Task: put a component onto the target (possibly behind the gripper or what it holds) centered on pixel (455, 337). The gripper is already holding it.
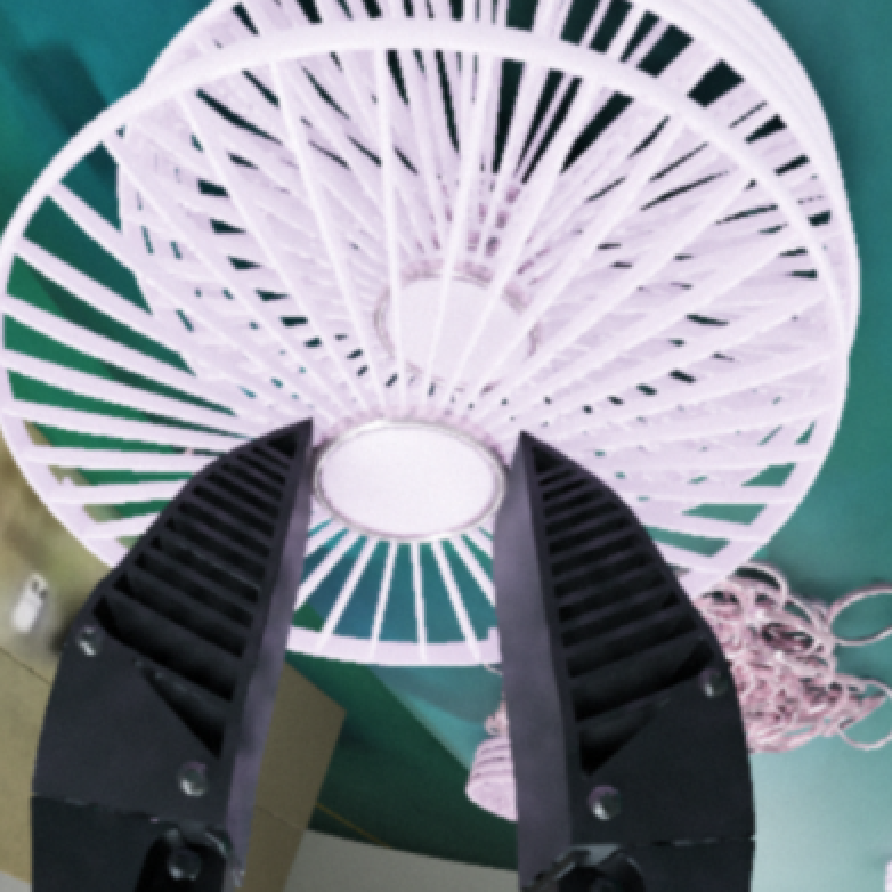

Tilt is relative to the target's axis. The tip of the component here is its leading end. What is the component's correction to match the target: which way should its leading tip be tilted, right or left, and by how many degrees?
Right, 12 degrees

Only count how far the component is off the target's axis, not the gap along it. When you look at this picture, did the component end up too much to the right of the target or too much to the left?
left

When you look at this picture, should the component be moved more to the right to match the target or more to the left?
right

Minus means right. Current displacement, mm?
1.9 mm

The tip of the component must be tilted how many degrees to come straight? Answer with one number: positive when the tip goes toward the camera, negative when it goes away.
+8°

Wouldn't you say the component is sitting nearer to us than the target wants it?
No

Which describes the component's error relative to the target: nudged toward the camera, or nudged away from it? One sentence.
It's nudged away from the camera.
